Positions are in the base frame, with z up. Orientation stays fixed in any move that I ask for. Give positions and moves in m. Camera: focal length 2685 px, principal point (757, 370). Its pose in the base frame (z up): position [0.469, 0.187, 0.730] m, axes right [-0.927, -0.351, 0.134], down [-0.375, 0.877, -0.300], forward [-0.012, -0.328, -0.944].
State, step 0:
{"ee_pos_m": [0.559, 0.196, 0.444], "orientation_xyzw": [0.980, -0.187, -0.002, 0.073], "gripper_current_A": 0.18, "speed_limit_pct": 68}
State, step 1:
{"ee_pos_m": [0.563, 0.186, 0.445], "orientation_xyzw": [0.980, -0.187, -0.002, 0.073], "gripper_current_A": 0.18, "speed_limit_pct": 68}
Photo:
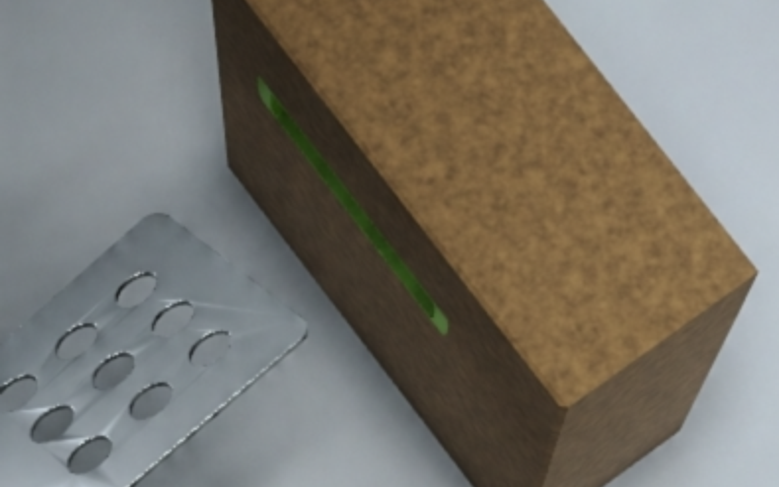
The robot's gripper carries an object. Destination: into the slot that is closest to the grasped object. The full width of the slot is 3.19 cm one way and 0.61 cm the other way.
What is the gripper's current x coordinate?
0.563
